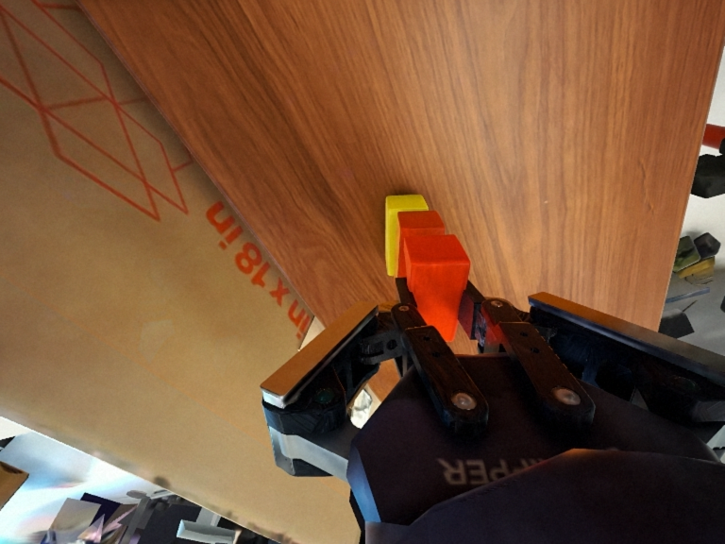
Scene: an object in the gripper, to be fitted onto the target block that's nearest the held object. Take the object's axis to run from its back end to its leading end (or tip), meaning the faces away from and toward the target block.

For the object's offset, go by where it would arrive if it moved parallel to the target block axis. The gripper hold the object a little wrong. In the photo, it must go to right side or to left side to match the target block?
Left side
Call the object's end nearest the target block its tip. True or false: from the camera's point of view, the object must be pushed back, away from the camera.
True
